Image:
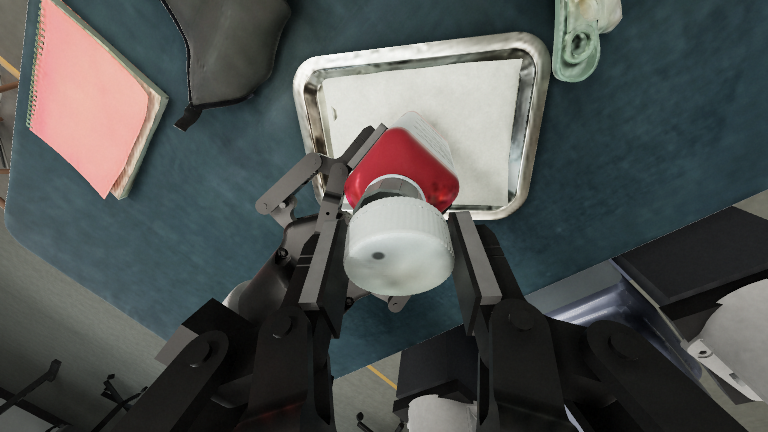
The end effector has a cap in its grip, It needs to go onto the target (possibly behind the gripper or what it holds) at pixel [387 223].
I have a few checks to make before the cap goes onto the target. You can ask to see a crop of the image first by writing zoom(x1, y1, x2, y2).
zoom(290, 120, 460, 290)
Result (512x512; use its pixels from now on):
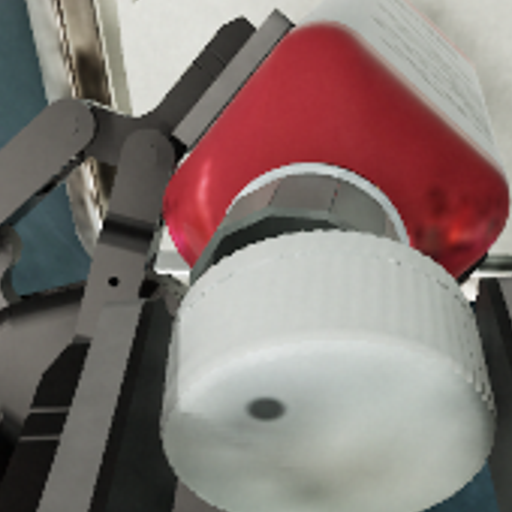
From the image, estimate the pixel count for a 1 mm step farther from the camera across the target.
5.5
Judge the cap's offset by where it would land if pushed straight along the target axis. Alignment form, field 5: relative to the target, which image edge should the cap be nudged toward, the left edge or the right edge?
Left edge
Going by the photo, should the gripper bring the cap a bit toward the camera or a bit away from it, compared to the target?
A bit away from the camera, 4.6 mm.
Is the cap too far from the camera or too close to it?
Too close to the camera, by 4.6 mm.
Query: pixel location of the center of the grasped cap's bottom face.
(322, 342)
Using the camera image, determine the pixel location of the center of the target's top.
(294, 311)
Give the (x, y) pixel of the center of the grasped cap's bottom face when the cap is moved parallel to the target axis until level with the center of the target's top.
(334, 296)
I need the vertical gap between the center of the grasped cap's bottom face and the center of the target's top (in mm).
13.8
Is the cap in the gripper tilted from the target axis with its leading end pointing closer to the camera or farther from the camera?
Closer
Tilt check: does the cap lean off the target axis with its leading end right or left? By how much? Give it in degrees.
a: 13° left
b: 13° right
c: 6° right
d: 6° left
a
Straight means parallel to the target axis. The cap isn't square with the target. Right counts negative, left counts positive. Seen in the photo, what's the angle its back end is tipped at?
-13°
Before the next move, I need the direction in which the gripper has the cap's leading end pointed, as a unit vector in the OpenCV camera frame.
[0.00, -0.70, 0.72]
